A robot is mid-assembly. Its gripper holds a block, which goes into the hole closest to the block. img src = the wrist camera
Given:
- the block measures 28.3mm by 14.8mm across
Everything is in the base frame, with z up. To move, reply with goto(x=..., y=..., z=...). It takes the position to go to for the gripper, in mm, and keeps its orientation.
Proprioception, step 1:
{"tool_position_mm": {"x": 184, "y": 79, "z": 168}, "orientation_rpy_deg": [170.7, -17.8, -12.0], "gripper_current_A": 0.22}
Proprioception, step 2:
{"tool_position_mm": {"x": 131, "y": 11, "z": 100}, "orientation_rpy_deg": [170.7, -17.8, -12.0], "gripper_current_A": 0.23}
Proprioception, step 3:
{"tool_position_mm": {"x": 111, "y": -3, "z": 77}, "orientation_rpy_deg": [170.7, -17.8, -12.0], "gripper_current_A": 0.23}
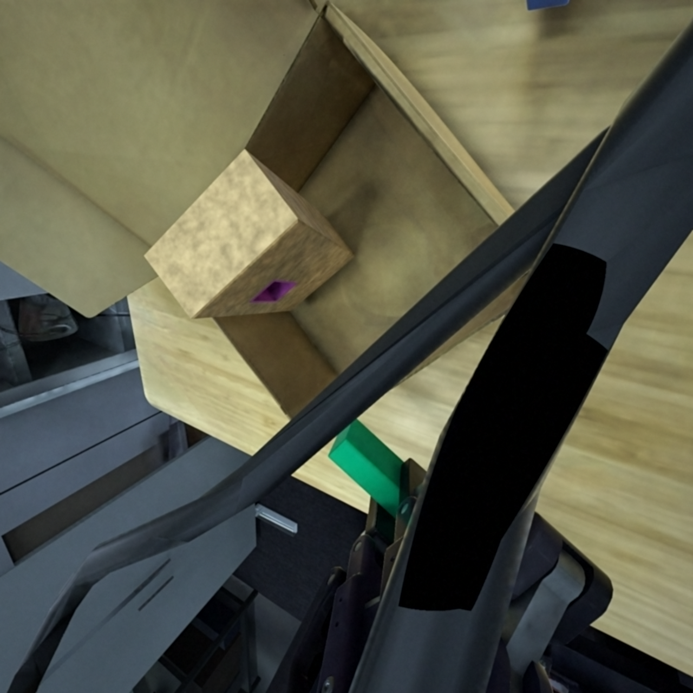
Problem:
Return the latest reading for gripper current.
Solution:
0.23 A

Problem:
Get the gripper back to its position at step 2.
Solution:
goto(x=131, y=11, z=100)
